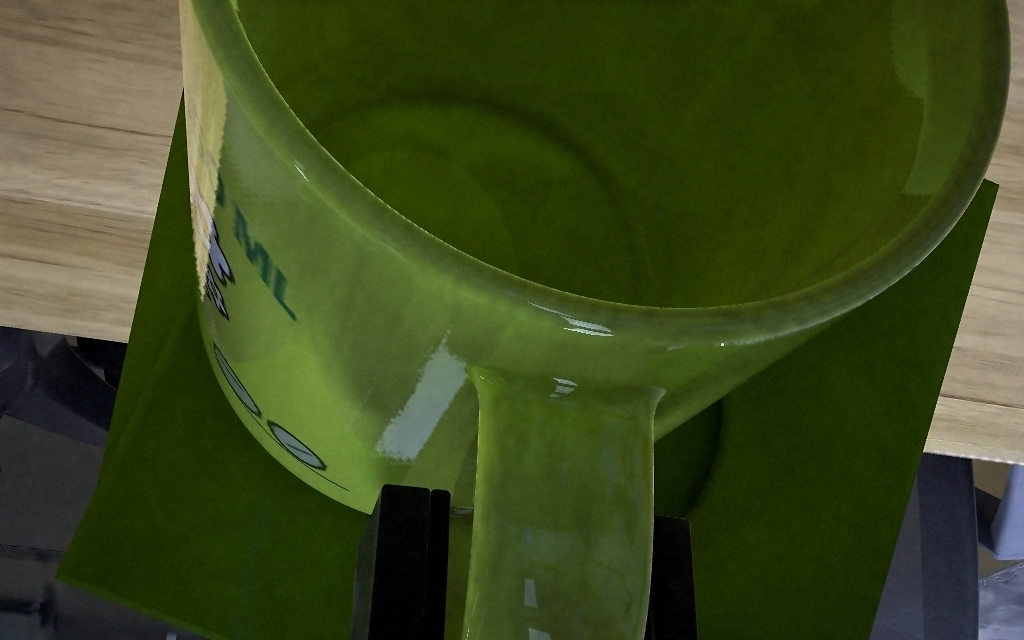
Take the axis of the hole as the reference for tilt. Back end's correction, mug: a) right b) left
b
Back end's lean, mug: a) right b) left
a
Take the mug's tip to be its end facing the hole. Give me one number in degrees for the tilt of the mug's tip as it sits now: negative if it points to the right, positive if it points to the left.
+6°
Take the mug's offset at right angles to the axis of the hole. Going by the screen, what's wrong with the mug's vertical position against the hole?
It's high
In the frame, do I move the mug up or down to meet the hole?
down
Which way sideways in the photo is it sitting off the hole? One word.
left
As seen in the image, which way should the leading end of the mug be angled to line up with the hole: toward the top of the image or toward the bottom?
top
